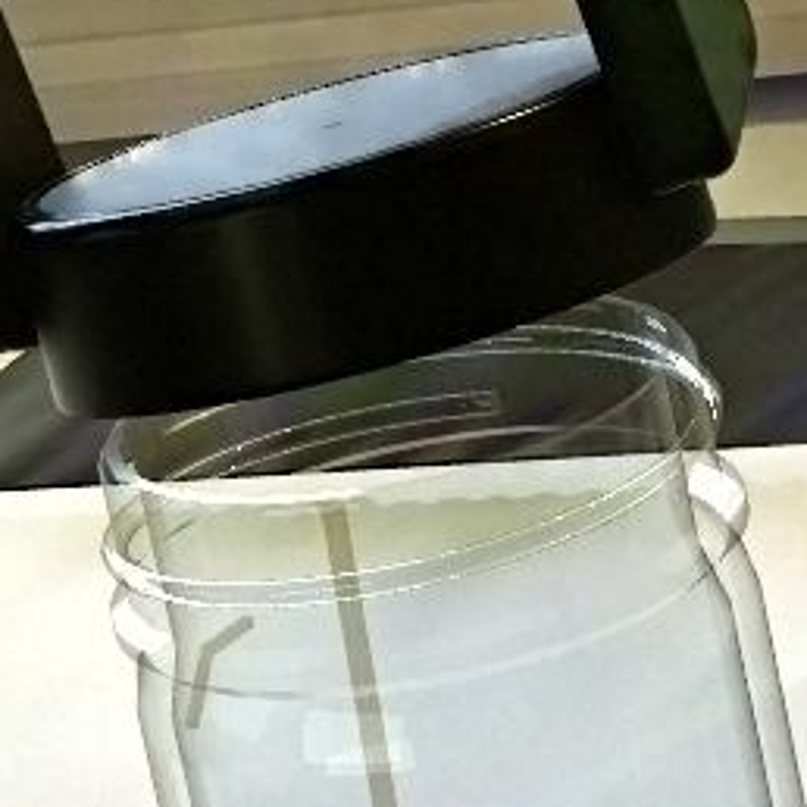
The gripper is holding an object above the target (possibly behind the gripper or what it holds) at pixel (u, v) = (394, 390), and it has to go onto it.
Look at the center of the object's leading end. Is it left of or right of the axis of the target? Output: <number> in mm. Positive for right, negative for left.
1

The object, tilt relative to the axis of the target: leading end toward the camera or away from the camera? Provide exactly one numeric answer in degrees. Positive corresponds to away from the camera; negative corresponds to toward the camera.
-9

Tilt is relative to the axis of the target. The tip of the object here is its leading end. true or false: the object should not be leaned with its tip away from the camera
false

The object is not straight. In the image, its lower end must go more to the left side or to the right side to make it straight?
left

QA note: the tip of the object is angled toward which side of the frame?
Right

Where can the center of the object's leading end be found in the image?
[386, 313]

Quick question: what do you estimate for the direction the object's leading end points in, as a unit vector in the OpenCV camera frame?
[0.27, 0.95, 0.15]

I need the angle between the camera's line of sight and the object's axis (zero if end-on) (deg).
81°

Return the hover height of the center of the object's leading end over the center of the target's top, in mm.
6 mm

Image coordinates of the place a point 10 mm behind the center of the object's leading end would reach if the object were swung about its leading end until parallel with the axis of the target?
[361, 184]

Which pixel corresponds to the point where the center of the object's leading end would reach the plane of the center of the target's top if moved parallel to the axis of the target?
[401, 388]
